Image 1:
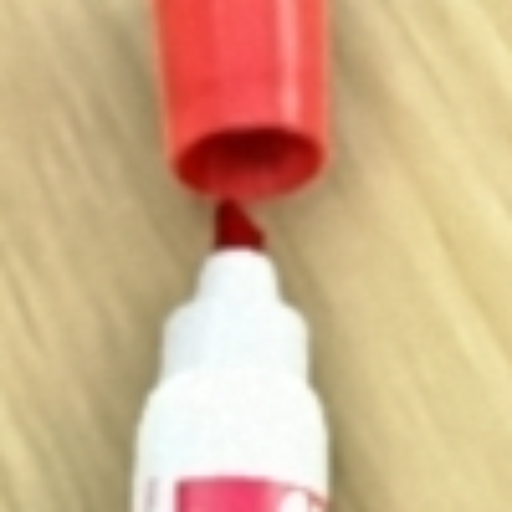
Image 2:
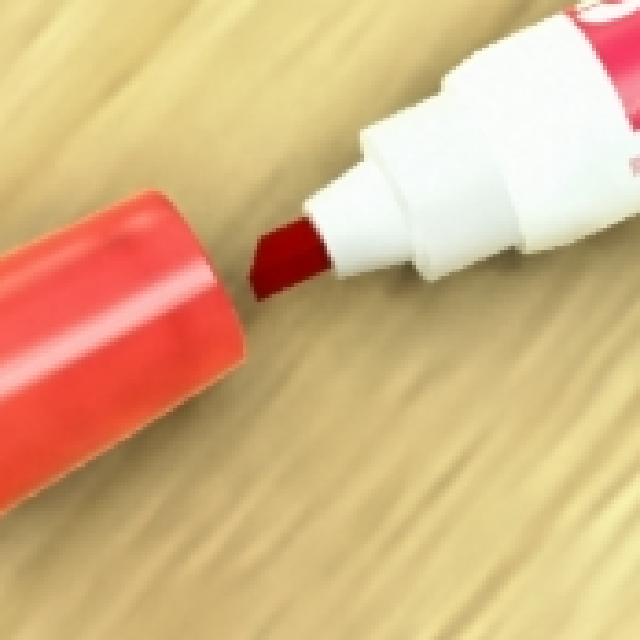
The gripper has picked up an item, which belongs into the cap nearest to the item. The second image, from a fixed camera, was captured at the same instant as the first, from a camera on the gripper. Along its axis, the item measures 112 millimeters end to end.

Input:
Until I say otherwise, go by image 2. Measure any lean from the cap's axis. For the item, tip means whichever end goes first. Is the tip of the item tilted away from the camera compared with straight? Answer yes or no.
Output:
yes

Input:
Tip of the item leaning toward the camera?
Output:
No

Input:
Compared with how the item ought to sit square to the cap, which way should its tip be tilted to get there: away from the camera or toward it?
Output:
Toward it

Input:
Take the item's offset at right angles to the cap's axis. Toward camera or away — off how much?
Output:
1.8 mm away from the camera.

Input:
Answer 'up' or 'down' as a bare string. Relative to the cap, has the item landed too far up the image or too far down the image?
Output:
down

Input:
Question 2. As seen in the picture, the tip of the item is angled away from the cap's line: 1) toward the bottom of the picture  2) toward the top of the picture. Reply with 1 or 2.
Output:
2

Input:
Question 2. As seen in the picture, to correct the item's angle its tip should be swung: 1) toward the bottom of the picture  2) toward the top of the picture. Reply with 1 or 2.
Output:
1
